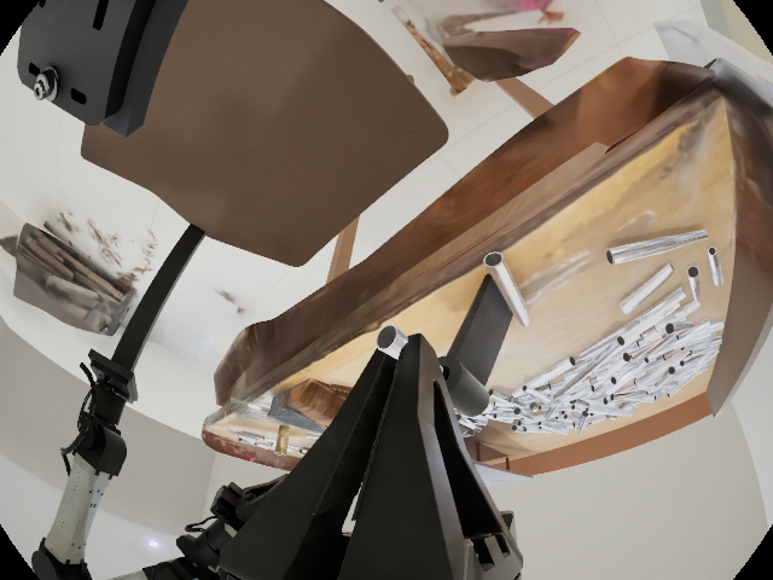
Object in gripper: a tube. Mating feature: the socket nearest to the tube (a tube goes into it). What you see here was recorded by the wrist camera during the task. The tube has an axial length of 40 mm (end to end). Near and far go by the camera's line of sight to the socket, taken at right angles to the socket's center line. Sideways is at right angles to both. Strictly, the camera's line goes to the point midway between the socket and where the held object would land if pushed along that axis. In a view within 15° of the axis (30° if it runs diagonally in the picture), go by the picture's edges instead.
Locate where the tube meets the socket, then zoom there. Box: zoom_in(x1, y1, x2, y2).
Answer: zoom_in(380, 290, 510, 420)
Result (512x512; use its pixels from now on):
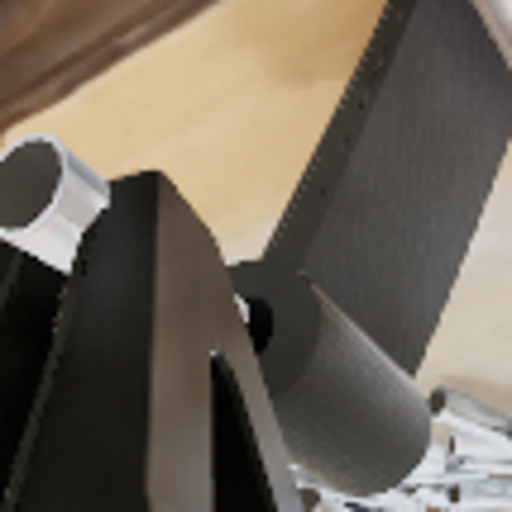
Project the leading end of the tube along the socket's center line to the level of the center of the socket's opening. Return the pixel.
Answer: x=268, y=359
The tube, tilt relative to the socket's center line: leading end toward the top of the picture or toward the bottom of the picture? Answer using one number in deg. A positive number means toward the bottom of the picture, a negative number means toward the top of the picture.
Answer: -2
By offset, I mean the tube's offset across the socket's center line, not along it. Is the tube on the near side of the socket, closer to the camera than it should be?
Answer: Yes
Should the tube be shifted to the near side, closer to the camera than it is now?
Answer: No
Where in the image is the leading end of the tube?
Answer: x=223, y=322
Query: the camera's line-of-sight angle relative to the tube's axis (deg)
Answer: 26
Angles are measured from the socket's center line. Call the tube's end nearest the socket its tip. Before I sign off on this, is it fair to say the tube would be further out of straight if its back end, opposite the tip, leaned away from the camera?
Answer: No
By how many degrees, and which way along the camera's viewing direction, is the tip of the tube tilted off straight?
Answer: 10° away from the camera
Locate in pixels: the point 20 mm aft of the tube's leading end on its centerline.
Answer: x=138, y=264
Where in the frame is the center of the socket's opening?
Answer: x=243, y=332
